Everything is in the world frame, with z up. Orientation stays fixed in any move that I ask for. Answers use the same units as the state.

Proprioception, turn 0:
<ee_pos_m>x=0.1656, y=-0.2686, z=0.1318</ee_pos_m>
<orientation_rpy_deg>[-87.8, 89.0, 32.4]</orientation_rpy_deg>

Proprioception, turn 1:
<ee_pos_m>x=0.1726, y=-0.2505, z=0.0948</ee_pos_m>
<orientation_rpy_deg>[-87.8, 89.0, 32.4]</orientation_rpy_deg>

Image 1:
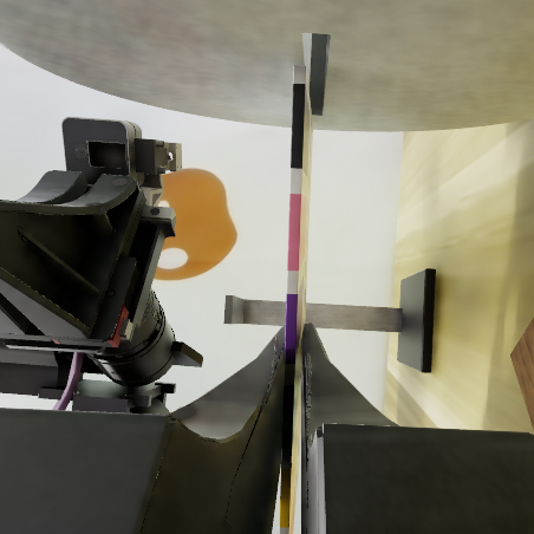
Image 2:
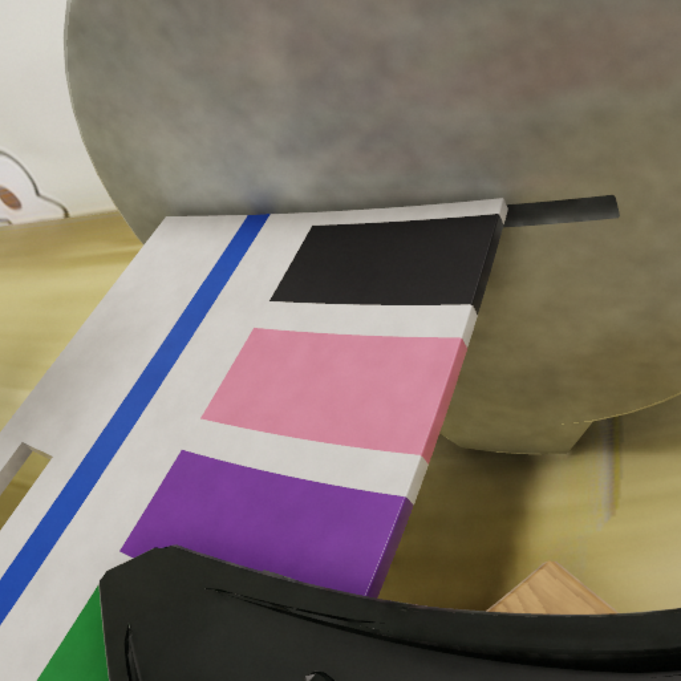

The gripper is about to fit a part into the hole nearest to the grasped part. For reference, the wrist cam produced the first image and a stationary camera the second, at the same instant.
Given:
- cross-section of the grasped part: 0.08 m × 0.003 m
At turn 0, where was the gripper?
x=0.1656, y=-0.2686, z=0.1318
